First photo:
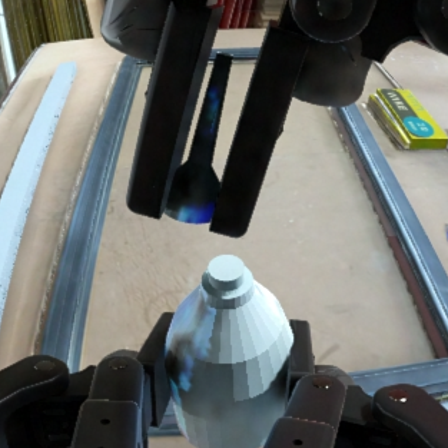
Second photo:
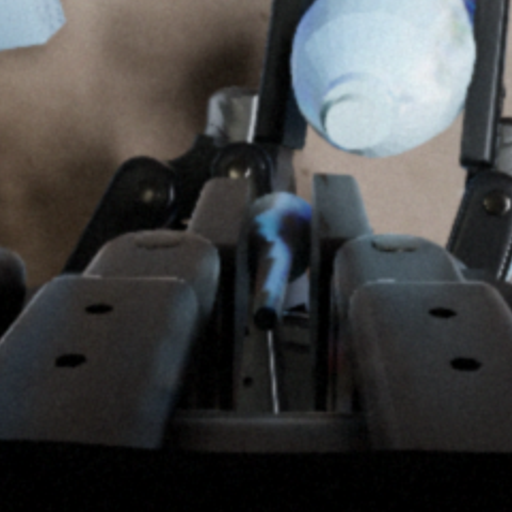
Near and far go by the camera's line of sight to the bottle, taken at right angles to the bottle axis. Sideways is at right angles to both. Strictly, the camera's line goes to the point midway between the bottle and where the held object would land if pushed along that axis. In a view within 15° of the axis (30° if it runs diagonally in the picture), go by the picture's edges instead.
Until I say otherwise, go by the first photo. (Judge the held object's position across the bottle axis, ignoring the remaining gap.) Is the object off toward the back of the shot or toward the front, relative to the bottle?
Toward the front
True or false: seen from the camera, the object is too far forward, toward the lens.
True
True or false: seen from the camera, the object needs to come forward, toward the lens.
False
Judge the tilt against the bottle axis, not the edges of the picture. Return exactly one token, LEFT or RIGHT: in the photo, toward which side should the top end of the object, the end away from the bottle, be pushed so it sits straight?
LEFT
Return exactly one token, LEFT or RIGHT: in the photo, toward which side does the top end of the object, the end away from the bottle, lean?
RIGHT
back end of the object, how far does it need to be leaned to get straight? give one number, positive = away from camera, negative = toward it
-11°
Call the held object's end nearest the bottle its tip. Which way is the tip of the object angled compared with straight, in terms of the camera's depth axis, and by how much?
Toward the camera, 11°
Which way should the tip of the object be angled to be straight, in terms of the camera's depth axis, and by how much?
Away from the camera, 11°
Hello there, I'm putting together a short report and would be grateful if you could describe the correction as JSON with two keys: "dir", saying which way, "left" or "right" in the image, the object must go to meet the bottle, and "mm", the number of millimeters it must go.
{"dir": "right", "mm": 7.1}
